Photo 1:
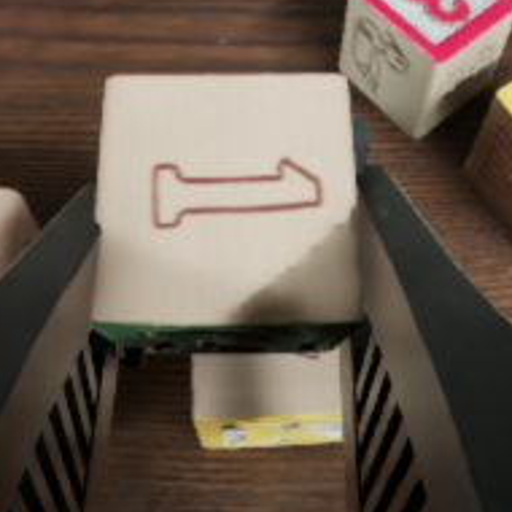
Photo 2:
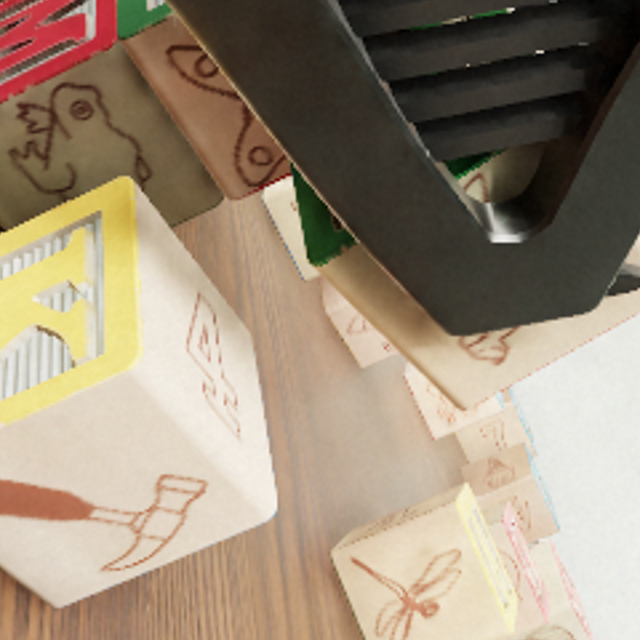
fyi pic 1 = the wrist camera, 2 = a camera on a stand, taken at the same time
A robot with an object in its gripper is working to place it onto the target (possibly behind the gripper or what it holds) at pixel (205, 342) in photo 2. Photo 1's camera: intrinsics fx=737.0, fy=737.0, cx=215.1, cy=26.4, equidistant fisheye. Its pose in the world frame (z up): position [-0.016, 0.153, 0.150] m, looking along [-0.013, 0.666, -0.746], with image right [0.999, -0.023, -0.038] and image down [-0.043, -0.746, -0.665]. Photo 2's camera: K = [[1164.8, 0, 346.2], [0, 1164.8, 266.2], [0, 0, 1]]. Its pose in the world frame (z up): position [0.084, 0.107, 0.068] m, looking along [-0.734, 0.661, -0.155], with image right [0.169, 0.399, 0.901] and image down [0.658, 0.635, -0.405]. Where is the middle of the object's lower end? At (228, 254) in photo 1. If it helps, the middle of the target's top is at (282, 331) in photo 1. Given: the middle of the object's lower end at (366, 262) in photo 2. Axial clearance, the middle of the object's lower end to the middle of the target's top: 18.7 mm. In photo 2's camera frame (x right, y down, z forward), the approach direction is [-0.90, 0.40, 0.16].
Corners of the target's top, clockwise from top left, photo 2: (131, 169), (252, 329), (281, 517), (141, 359)
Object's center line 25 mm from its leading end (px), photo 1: (226, 204)
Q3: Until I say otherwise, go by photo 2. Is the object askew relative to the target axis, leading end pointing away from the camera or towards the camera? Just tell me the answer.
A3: Away
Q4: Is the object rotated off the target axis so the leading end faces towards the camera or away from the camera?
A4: Away
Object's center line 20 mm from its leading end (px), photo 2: (511, 171)
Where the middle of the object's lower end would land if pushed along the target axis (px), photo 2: (226, 325)
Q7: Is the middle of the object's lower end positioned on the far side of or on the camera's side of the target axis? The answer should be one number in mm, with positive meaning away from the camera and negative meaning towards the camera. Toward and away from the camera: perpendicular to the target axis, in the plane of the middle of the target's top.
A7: 10
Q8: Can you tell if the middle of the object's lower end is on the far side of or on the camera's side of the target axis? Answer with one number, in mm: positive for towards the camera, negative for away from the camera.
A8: -10
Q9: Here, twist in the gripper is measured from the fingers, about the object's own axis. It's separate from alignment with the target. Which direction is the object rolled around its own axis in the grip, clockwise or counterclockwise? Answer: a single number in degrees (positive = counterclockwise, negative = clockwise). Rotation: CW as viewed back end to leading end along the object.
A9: -1
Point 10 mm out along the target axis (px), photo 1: (284, 312)
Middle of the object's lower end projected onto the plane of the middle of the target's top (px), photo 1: (231, 298)
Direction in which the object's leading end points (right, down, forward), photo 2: [-0.81, 0.51, 0.28]
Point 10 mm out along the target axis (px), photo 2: (286, 306)
